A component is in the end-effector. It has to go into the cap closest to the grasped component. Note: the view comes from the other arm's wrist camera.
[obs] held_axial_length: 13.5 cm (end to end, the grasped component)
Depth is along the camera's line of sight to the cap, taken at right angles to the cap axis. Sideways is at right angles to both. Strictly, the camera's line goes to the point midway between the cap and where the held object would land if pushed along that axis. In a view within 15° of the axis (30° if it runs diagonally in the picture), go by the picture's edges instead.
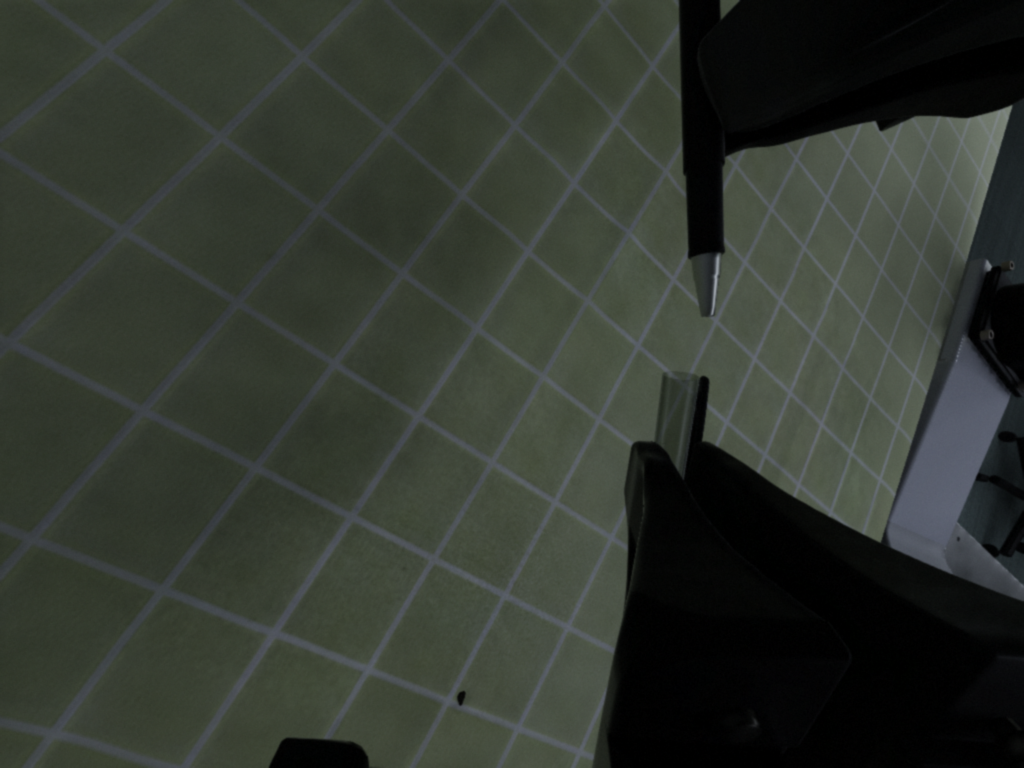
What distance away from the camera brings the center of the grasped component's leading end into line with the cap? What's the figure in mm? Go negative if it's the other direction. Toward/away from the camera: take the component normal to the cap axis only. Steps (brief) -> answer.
Leading end at (707, 316), cap at (680, 375)
Gap along the axis ≈ 17.2 mm
Pushed straight in, it lands at (697, 380)
Its miss has a component of 2.8 px towards the camera
Scale that way ≈ 0.86 px/mm
Offset = 2.8 / 0.86 = 3.3 mm
So: 3.3
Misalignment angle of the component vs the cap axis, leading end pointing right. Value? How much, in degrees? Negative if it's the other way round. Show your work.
Leading end at (707, 316)
50 mm back along its center line: (702, 112)
If it were straight, that would be at (743, 88)
The difference has a component of 39.3 px left
At about 4.86 px/mm, that's 39.3 / 4.86 = 8.1 mm
Its rear end leans asin(8.1 / 50) = 9° that way, so its leading end points right
So: 9
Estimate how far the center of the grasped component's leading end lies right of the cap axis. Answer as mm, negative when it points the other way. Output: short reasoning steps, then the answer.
Leading end at (707, 316), cap at (680, 375)
Gap along the axis ≈ 17.2 mm
Pushed straight in, it lands at (697, 380)
Its miss has a component of 17.6 px right
Scale that way ≈ 3.96 px/mm
Offset = 17.6 / 3.96 = 4.4 mm
So: 4.4
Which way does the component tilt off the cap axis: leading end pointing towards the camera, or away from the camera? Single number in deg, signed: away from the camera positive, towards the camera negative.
-9
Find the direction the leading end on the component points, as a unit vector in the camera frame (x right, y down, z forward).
[0.07, 0.99, 0.08]
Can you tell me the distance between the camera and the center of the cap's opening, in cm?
11.9 cm
